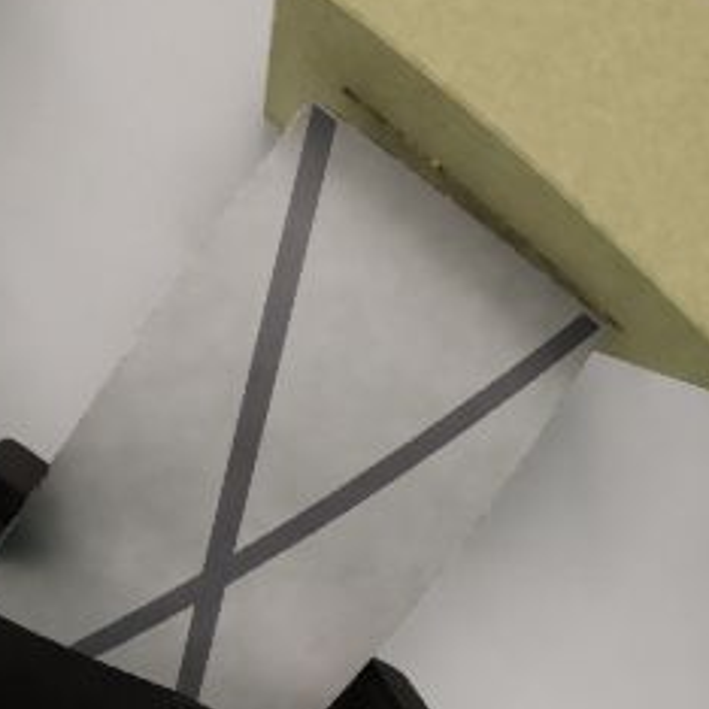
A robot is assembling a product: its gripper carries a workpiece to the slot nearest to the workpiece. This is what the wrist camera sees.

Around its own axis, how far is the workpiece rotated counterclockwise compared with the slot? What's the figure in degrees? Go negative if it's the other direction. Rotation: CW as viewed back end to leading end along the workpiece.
-1

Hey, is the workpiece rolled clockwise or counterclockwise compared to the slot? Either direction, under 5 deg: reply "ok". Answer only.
ok

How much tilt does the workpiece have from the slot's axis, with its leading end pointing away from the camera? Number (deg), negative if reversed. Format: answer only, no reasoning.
3

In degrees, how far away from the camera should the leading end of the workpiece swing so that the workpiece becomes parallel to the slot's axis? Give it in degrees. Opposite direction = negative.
-3
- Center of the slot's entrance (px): [497, 217]
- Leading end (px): [469, 215]
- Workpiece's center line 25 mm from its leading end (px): [370, 362]
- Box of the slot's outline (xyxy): [340, 84, 634, 338]
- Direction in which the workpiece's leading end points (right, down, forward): [0.58, -0.81, 0.08]
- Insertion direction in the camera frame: [0.63, -0.78, 0.03]
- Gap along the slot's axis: 2.2 mm
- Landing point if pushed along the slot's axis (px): [479, 203]
